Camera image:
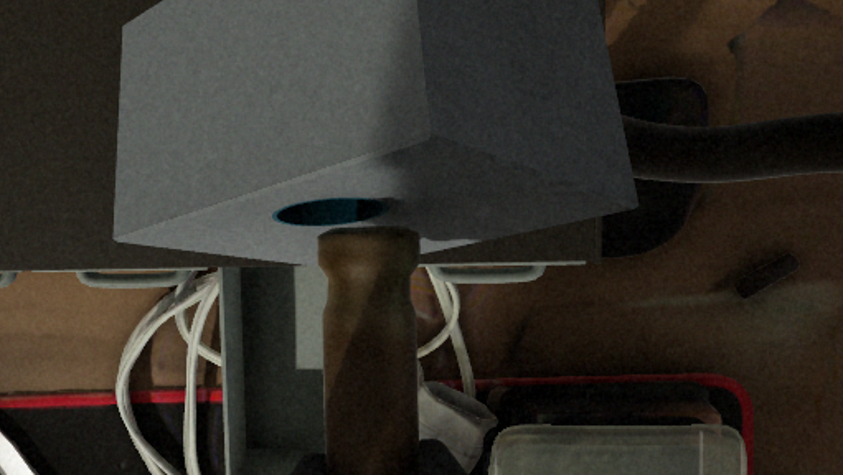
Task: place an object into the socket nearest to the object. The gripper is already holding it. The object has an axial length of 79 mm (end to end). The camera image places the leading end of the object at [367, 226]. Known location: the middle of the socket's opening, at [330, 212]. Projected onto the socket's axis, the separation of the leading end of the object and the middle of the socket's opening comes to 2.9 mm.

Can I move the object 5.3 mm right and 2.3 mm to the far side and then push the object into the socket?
Not yet. That move goes the wrong way. Swing the object's tail end 11 degrees to the near side, pivoting on its leading end. Shift the object 5.3 mm left and 2.3 mm to the far side. Then guide it straight in.
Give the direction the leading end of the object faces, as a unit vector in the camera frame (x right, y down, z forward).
[-0.05, -0.98, 0.17]
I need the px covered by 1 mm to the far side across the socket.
1.6
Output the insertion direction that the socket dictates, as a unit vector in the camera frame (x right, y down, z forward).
[-0.06, -0.93, 0.35]
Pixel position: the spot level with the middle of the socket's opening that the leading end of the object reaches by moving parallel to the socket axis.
[366, 206]
